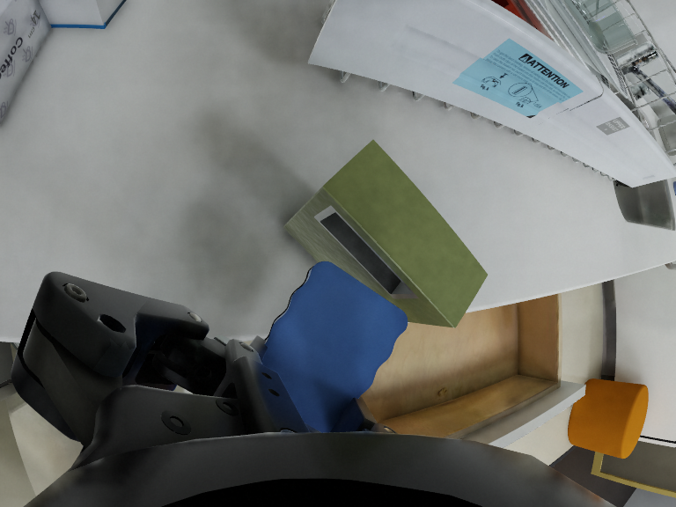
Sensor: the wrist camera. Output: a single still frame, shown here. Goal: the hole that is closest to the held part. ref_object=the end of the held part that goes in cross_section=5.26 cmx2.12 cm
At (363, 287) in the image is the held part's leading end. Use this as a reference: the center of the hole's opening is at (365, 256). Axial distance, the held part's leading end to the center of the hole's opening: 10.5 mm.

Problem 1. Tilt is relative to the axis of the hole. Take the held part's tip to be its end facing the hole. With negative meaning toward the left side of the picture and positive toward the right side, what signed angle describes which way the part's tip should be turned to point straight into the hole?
+7°
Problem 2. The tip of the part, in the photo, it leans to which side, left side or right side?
left
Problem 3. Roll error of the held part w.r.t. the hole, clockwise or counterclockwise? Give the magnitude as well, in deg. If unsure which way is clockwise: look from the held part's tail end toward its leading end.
9° counterclockwise
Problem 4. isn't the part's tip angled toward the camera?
yes
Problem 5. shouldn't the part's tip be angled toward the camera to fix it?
no
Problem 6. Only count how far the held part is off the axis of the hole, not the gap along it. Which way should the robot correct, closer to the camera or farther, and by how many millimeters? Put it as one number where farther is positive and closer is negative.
-5.3 mm
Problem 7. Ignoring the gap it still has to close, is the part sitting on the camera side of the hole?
No
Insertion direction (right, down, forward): [0.63, -0.70, 0.32]
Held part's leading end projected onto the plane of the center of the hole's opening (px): (376, 271)
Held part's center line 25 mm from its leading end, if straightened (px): (330, 326)
